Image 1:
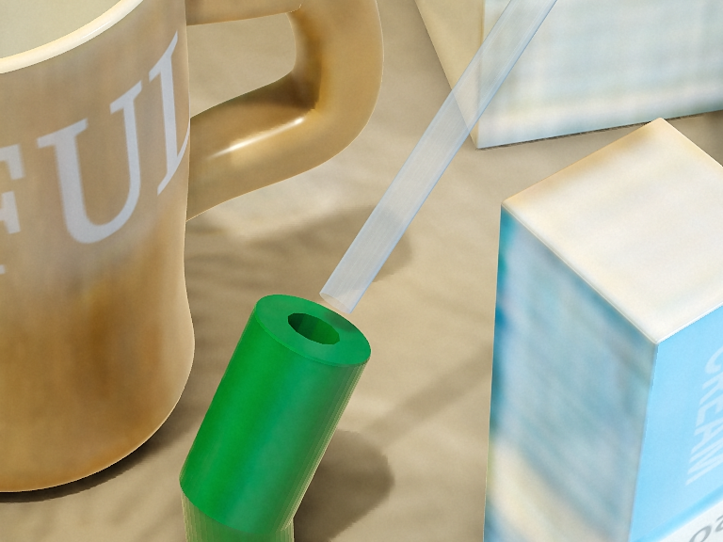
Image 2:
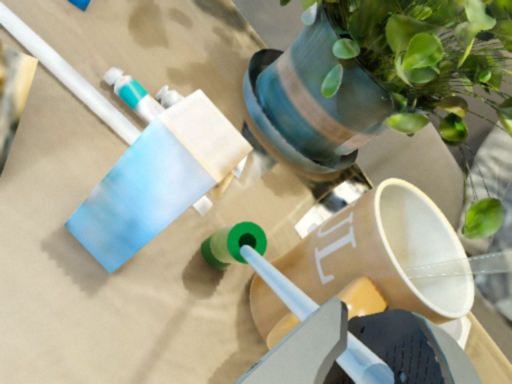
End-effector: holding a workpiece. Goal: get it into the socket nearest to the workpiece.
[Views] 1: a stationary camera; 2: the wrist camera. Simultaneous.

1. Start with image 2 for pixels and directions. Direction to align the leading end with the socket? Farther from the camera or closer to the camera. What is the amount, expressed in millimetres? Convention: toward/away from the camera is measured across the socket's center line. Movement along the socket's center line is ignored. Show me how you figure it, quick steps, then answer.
Image 2: leading end at x=246, y=251, socket at x=247, y=242
Image 1: leading end at x=335, y=303, socket at x=313, y=328
Let g be the gap along the axis, d the offset away from image 2's camera, and s the offset downward in image 2
s ≈ 5.4 mm
In image 2 it looks -1.4 mm out along the axis: 0.31 g + 0.95 d - 0.03 s = -1.4
In image 1 it looks 6.8 mm out along the axis: 0.91 g - 0.08 d + 0.4 s = 6.8
Solving: g = 4.8 mm, d = -2.9 mm
So: farther, 2.9 mm

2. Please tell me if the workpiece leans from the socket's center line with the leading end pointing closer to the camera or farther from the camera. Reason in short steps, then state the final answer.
Leading end at x=246, y=251
50 mm back along its center line: x=261, y=265
If it were straight, that would be at x=276, y=249
The difference has a component of 15.7 px closer to the camera
At about 1.83 px/mm, that's 15.7 / 1.83 = 8.6 mm
Its rear end leans asin(8.6 / 50) = 10° that way, so its leading end points farther from the camera
So: farther

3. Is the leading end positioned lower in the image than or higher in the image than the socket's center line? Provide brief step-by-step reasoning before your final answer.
Leading end at x=246, y=251, socket at x=247, y=242
Gap along the axis ≈ 4.8 mm
Pushed straight in, it lands at x=243, y=251
Its miss has a component of 8.6 px down in the image
Scale that way ≈ 1.61 px/mm
Offset = 8.6 / 1.61 = 5.3 mm
So: lower
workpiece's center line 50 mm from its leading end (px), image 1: x=465, y=104
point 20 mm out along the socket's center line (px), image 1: x=351, y=247
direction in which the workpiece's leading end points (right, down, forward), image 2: [-0.17, -0.02, 0.98]
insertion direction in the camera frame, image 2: [-0.33, 0.13, 0.93]
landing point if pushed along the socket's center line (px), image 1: x=326, y=322

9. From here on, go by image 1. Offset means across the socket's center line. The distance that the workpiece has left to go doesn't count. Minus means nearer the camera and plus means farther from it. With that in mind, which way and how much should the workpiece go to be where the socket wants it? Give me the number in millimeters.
-5.8 mm
